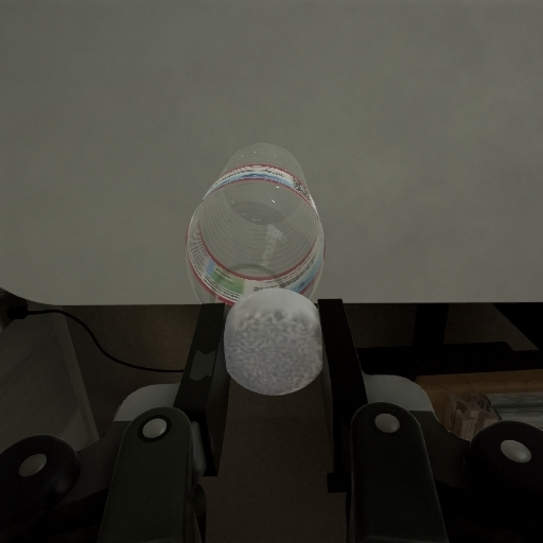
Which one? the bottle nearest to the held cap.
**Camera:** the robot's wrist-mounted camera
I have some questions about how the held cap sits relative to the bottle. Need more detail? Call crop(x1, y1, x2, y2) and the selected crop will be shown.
crop(180, 220, 380, 420)
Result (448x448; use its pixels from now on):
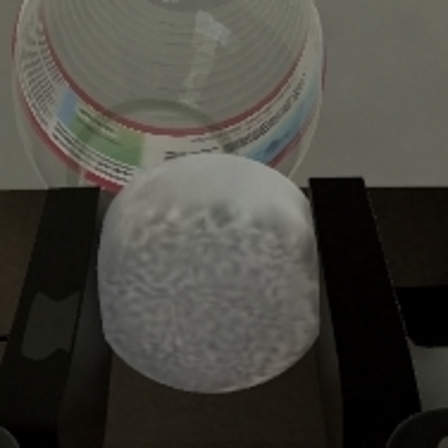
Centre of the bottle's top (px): [150, 213]
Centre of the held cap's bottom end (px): [211, 249]
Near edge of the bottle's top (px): [153, 146]
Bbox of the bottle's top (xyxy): [74, 146, 226, 276]
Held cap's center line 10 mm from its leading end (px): [210, 297]
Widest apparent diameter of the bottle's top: 152 px
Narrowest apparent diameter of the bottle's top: 129 px
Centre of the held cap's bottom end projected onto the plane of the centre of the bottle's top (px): [211, 184]
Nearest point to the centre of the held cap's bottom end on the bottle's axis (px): [141, 282]

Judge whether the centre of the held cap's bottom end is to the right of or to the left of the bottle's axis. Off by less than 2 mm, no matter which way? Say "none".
Right

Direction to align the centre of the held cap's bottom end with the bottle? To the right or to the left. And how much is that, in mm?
8.6 mm left

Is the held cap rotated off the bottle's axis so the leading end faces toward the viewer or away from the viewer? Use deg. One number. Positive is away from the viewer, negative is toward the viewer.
1

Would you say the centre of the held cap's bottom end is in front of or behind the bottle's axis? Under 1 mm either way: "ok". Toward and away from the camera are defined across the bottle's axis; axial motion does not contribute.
In front

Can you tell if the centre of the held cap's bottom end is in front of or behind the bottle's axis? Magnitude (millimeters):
5.7 mm in front
